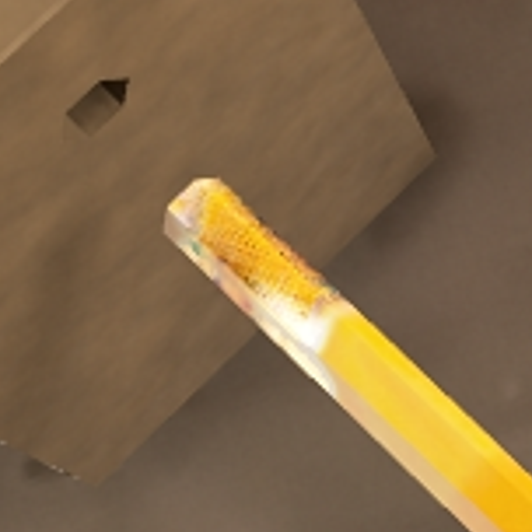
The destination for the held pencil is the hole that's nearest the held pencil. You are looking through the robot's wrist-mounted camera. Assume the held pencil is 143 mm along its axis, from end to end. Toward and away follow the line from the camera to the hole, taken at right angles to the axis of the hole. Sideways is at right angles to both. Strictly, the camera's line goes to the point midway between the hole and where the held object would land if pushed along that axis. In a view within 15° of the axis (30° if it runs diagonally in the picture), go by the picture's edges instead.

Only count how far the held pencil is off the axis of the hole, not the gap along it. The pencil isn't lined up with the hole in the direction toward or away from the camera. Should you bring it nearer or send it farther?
Nearer

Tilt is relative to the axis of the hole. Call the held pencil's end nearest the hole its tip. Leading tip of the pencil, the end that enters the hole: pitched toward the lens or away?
Away

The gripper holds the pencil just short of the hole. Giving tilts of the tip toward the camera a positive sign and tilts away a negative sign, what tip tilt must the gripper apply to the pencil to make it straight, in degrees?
+3°

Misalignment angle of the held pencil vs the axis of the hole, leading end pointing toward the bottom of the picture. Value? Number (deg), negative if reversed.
1
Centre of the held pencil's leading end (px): [190, 204]
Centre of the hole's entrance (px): [94, 110]
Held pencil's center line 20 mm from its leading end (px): [316, 326]
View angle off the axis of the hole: 65°
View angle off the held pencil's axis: 65°
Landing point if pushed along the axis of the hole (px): [100, 114]
